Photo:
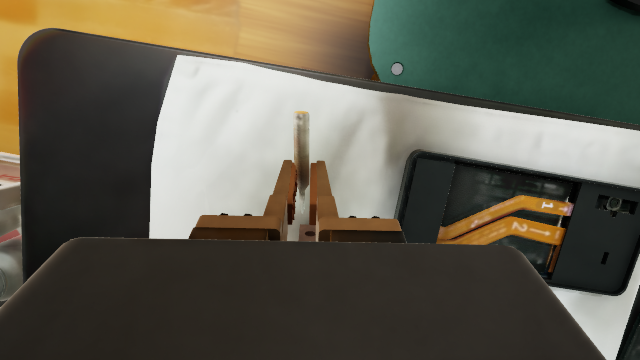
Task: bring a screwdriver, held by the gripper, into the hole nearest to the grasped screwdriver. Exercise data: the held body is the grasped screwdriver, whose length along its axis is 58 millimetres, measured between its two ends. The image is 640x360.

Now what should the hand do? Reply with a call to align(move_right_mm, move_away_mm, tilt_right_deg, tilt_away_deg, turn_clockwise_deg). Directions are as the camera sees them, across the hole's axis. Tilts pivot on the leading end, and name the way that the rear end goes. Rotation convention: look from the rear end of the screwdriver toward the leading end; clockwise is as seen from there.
align(4.7, 18.5, 0, -5, 0)
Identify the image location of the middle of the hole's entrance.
x=310, y=233
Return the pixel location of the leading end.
x=302, y=213
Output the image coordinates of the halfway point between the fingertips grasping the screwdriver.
x=304, y=172
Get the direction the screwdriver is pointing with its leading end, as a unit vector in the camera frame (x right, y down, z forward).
[-0.02, 0.86, 0.51]
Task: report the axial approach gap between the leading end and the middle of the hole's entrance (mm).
34.2 mm
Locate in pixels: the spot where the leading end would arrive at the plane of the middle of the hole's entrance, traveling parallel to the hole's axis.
x=303, y=255
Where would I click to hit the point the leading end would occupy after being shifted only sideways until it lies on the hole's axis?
x=310, y=192
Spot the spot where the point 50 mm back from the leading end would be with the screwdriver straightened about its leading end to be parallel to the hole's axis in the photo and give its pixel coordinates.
x=300, y=131
